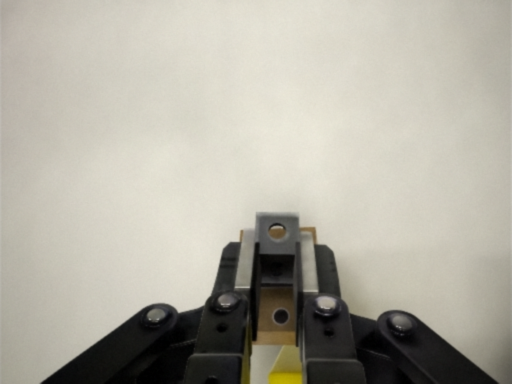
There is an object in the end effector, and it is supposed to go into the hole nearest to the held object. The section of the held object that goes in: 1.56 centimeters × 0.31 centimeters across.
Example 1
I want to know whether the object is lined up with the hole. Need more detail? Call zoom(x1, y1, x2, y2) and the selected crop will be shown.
zoom(220, 210, 320, 310)
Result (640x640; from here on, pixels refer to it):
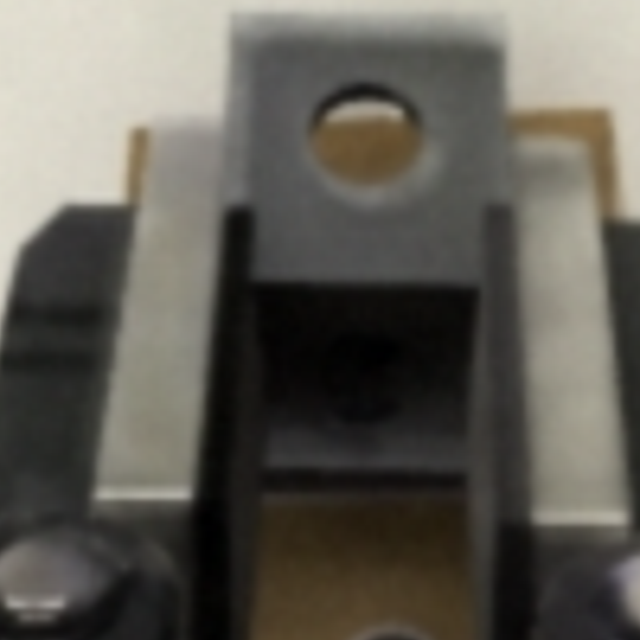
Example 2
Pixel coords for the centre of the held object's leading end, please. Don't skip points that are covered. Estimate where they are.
(364, 445)
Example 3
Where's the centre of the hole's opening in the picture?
(396, 448)
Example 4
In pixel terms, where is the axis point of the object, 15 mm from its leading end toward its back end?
(365, 346)
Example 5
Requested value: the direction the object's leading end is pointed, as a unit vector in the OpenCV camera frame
[0.04, 0.55, 0.83]
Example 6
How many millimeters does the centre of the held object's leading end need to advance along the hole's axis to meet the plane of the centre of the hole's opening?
2.5 mm
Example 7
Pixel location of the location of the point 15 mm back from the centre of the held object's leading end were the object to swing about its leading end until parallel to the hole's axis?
(326, 347)
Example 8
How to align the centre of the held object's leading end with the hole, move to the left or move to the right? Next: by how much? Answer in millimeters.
1.7 mm right
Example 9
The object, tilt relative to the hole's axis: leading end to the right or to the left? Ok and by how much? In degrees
8° left
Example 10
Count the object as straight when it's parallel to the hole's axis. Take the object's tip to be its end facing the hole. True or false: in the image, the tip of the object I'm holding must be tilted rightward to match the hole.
True
